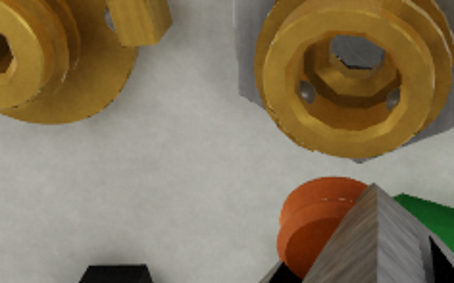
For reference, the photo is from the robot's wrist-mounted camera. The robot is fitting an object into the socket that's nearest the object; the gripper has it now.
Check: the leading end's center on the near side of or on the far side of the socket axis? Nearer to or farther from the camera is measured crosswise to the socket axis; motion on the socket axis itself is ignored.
far side

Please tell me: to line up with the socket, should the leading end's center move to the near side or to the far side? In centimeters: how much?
near side, 0.83 cm

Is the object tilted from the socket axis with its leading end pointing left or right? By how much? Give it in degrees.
left, 8 deg
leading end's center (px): (335, 213)
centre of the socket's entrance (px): (345, 88)
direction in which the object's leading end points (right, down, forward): [0.05, -0.56, 0.82]
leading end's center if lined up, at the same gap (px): (327, 145)
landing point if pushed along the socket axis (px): (351, 151)
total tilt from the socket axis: 8 deg
